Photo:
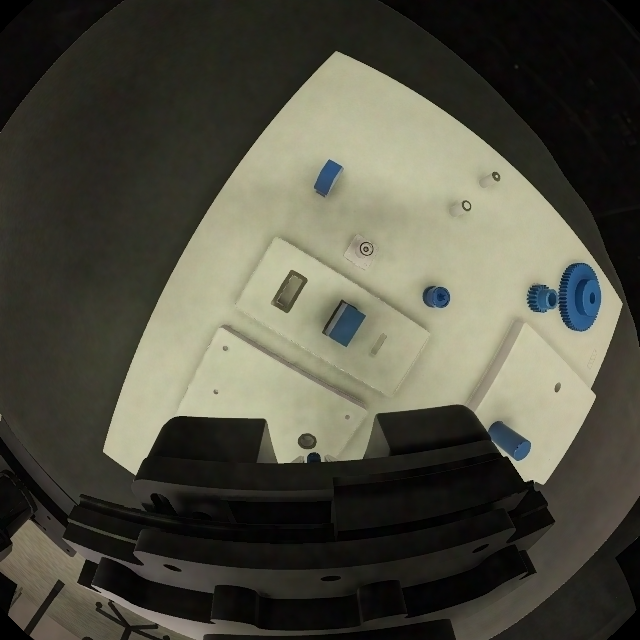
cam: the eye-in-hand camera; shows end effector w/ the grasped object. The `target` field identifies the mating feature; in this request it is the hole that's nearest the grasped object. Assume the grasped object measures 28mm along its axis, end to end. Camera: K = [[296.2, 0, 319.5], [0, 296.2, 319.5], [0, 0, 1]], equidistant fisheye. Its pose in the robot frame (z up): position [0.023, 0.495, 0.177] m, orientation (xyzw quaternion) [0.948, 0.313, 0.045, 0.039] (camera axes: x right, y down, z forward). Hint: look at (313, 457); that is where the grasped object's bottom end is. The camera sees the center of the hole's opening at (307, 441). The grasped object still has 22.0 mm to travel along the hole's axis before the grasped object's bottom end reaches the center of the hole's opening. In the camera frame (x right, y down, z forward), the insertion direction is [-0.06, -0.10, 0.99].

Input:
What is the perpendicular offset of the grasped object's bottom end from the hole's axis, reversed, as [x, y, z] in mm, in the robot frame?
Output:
[-2.4, -2.6, 0.0]
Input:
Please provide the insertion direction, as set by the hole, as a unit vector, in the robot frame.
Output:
[0.00, 0.00, -1.00]
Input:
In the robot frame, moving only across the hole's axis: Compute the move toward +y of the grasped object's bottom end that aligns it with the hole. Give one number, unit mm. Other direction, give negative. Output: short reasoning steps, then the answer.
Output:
Move to the right ≈ -3.5 mm, along [0.78, 0.63, 0.00]
Move away from the viewer ≈ 0.5 mm, along [0.63, -0.78, 0.00]
y: -3.5 × 0.63 + 0.5 × -0.78 = -2.6 mm
=> -2.6
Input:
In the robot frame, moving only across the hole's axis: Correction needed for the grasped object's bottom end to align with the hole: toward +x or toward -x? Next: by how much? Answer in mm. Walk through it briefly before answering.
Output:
Move to the right ≈ -3.5 mm, along [0.78, 0.63, 0.00]
Move away from the viewer ≈ 0.5 mm, along [0.63, -0.78, 0.00]
x: -3.5 × 0.78 + 0.5 × 0.63 = -2.4 mm
=> -x, 2.4 mm
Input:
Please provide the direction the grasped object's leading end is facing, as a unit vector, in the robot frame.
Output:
[0.07, -0.08, -0.99]
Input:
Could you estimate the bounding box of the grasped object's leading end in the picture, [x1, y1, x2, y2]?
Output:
[306, 451, 320, 463]
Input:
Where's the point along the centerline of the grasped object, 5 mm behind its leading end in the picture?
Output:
(314, 461)
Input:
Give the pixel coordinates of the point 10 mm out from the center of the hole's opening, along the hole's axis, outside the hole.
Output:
(307, 449)
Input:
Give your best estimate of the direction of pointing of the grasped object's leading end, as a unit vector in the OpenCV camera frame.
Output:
[-0.05, 0.00, 1.00]
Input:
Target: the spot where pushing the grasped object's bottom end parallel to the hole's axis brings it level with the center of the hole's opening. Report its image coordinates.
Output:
(312, 440)
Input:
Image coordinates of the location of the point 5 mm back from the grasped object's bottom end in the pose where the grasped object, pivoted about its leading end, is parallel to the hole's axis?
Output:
(314, 462)
